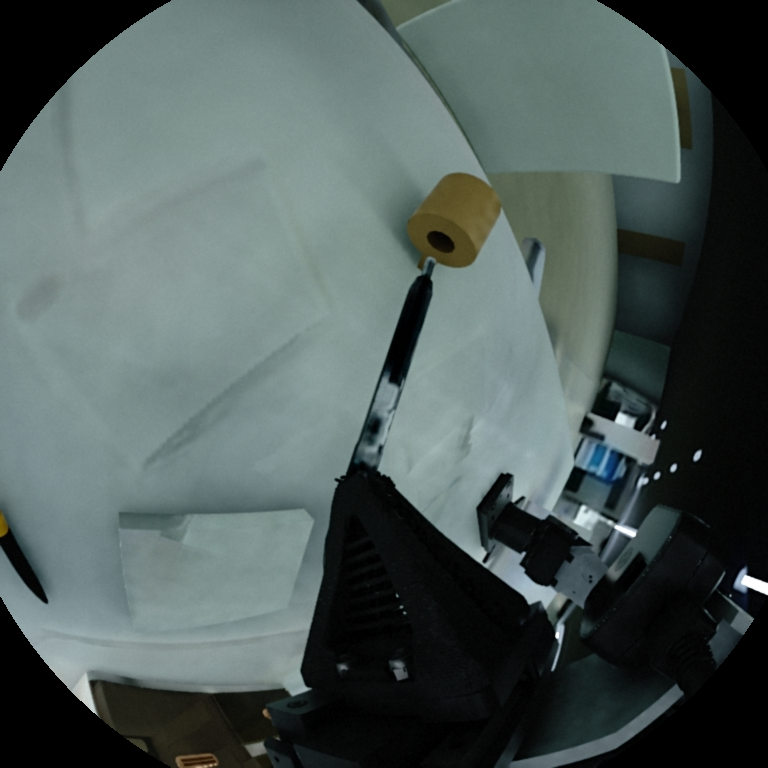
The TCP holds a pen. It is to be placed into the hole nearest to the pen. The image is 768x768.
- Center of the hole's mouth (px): [440, 242]
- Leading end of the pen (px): [431, 260]
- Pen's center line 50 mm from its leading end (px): [397, 362]
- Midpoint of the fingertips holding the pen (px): [357, 479]
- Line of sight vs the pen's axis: 57°
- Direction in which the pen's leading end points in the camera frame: [0.31, -0.94, 0.15]
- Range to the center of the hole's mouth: 14.4 cm
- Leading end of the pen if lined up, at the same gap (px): [430, 257]
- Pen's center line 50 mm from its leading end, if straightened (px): [373, 351]
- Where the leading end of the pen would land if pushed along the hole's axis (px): [440, 244]
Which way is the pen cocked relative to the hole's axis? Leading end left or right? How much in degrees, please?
Left, 12°
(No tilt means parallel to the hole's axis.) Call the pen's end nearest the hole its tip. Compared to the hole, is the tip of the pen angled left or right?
Left.
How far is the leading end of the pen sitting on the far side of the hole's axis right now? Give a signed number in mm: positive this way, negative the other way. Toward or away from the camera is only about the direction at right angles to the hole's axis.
1.6
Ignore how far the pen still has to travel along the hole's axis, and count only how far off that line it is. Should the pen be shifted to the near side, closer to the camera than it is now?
Yes
